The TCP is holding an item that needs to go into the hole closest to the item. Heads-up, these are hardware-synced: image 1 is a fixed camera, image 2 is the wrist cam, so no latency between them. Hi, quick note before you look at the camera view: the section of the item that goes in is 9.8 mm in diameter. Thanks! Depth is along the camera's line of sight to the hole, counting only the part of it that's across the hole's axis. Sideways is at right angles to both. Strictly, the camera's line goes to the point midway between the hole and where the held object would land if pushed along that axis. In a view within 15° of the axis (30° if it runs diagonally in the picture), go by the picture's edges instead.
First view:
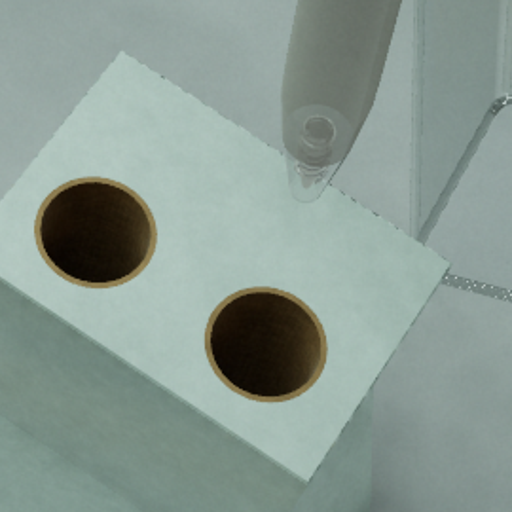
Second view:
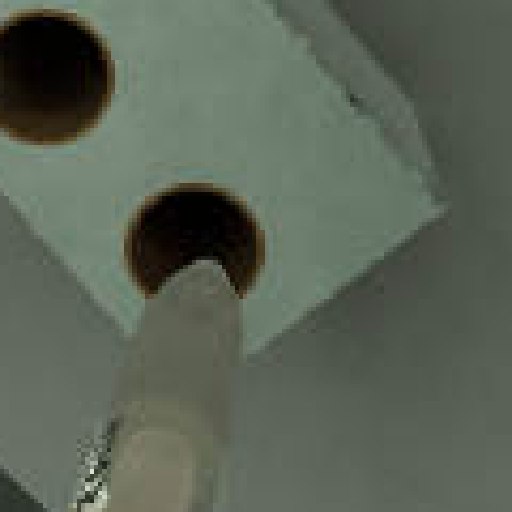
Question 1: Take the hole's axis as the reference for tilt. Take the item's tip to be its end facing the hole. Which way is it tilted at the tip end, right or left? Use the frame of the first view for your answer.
right

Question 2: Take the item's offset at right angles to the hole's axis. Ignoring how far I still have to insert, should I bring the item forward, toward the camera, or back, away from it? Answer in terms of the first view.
I should bring it forward.

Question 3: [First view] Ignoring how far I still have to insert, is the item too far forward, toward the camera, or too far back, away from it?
It's too far back.

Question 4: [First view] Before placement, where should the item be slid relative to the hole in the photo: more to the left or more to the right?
It should be slid more to the right.

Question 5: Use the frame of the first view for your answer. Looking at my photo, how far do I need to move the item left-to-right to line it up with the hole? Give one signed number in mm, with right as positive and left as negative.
+3.7 mm
